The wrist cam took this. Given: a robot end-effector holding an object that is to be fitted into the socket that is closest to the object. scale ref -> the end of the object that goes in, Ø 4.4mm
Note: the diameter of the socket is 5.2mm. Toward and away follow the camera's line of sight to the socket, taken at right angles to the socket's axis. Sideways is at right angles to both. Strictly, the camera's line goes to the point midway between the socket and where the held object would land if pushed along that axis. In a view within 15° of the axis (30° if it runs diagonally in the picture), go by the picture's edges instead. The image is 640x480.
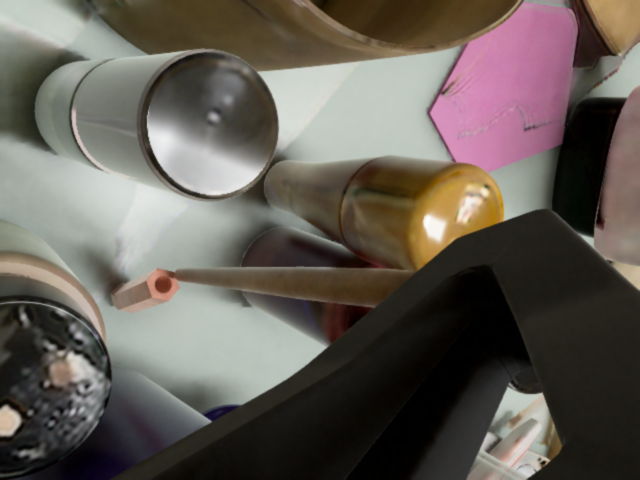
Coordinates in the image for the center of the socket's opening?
(163, 284)

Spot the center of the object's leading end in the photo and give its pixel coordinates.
(178, 274)

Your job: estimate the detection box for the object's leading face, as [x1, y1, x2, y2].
[172, 268, 184, 280]

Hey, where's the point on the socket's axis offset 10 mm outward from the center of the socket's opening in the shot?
(173, 280)

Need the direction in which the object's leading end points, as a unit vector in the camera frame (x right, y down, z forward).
[-0.49, 0.02, 0.87]

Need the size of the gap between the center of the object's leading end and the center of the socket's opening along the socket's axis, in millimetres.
1.6

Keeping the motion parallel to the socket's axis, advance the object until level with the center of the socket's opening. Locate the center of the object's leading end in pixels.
(177, 275)

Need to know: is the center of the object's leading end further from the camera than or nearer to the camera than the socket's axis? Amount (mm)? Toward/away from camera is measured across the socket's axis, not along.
5.1 mm further

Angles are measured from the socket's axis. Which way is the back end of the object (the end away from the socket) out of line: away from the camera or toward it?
Toward it

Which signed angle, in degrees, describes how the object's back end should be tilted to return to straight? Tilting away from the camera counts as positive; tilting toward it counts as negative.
+4°

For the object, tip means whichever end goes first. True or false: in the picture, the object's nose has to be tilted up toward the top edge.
False

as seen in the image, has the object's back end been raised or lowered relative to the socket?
it's been lowered.
